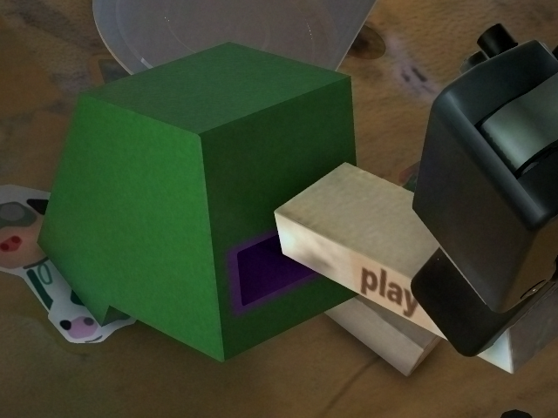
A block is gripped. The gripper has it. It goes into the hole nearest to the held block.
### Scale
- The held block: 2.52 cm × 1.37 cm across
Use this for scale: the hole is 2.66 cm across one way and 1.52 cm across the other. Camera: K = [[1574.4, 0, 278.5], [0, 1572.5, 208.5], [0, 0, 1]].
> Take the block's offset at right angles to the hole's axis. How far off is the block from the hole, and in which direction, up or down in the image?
16.0 mm up
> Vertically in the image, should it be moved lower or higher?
Lower
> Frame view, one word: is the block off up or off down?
up
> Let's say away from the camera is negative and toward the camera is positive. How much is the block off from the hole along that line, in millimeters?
+4.9 mm
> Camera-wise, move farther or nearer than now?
Farther
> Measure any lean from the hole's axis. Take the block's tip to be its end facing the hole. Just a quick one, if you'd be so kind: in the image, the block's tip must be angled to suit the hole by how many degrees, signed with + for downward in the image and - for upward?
+4°
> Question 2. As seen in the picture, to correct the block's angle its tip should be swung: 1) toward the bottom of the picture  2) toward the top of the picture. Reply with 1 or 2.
1
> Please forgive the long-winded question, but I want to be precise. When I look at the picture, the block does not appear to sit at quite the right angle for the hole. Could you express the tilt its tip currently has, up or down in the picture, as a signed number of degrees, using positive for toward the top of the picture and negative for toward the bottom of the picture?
+4°
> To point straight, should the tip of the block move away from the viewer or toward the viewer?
away
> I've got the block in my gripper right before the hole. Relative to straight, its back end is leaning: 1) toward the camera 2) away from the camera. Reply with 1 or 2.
2
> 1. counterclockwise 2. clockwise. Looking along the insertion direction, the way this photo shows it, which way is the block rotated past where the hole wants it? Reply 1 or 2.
1
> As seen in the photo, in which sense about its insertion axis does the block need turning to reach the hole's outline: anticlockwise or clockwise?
clockwise
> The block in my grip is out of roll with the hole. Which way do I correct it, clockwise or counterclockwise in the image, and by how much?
Clockwise, by 12°.
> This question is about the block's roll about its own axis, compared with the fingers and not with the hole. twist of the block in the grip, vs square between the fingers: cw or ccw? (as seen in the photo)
ccw
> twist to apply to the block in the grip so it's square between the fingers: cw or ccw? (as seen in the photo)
cw
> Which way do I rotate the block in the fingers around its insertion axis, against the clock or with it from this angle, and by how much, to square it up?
With the clock, 11°
